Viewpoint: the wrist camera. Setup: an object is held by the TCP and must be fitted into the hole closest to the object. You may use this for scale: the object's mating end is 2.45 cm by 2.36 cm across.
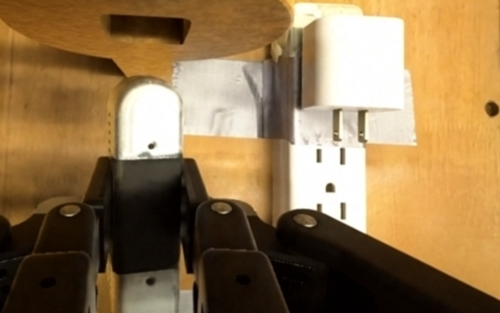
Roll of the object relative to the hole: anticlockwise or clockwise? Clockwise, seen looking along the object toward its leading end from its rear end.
Clockwise

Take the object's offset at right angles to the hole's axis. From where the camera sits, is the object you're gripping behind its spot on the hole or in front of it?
Behind

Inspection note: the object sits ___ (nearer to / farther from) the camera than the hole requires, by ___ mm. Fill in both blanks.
Farther from, 5.3 mm

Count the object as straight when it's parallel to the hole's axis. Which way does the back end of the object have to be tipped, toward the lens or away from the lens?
Toward the lens

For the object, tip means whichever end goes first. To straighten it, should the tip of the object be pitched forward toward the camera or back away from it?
The tip should be pitched back away from the camera.

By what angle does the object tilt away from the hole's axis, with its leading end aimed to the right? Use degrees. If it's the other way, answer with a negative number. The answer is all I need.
-2

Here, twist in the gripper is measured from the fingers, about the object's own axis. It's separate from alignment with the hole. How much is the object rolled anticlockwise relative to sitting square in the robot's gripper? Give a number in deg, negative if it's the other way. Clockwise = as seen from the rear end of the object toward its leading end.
-10

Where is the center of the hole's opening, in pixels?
(145, 31)

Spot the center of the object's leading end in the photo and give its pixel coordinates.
(144, 75)

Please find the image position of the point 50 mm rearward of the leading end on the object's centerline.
(143, 216)

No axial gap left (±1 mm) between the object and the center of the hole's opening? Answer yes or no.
No

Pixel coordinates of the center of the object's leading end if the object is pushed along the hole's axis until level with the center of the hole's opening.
(145, 36)

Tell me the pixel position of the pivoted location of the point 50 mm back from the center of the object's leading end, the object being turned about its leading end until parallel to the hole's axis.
(138, 225)
